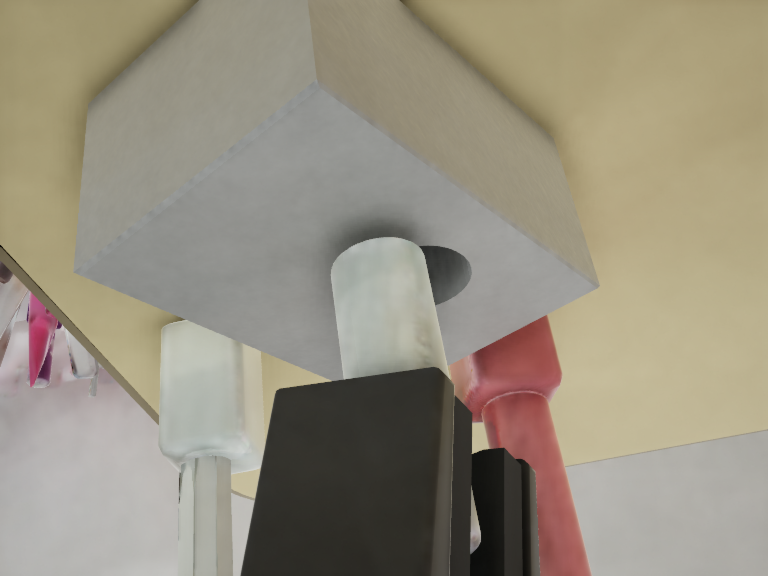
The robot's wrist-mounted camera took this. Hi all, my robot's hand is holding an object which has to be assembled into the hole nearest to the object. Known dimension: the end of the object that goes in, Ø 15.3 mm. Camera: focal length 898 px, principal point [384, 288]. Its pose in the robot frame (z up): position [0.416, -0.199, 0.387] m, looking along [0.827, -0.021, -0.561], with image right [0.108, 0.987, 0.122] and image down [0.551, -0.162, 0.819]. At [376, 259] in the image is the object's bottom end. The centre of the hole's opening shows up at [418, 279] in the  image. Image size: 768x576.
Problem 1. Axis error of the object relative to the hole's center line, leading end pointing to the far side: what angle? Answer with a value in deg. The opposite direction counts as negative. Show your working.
If it were straight, the object would be seen about 54° from end-on
It's seen about 54° from end-on
Its rear end leans 54 - 54 = 0°
Final answer: 0
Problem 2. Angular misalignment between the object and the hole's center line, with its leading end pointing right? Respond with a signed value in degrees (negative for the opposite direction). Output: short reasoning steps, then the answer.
Leading end at [376, 259]
10 mm back along its center line: [386, 312]
If it were straight, that would be at [384, 313]
The difference has a component of 1.8 px right
At about 6.66 px/mm, that's 1.8 / 6.66 = 0.3 mm
Its rear end leans asin(0.3 / 10) = 2° that way, so its leading end points left
Final answer: -2
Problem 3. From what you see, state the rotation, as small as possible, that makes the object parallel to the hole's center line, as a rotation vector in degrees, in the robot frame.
[2, 0, 0]
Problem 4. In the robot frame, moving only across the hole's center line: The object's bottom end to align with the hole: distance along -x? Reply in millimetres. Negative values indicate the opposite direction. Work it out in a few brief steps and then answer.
Move right ≈ 6.2 mm, along [0.00, 1.00, 0.00]
Move to the far side ≈ 11.5 mm, along [1.00, 0.00, 0.00]
x: 6.2 × 0.0 + 11.5 × 1.0 = 11.5 mm
Final answer: -11.5
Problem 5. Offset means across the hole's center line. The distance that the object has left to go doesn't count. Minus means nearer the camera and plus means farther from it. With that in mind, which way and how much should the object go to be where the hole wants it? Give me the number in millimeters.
+11.5 mm
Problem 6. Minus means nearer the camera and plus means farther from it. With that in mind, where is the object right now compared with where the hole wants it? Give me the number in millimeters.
-11.5 mm
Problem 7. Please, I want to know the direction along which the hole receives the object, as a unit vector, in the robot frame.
[0.00, 0.00, -1.00]
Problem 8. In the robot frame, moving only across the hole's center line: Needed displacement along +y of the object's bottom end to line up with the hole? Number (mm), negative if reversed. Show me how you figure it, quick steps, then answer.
Move right ≈ 6.2 mm, along [0.00, 1.00, 0.00]
Move to the far side ≈ 11.5 mm, along [1.00, 0.00, 0.00]
y: 6.2 × 1.0 + 11.5 × 0.0 = 6.2 mm
Final answer: +6.2
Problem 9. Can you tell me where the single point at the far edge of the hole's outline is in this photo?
[422, 308]
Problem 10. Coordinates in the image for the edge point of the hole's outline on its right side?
[472, 270]
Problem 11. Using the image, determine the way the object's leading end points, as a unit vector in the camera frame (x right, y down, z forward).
[-0.15, -0.81, 0.56]
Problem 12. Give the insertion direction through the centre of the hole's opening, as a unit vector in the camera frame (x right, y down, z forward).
[-0.12, -0.82, 0.56]
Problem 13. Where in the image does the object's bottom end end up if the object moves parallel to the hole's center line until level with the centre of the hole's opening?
[374, 244]
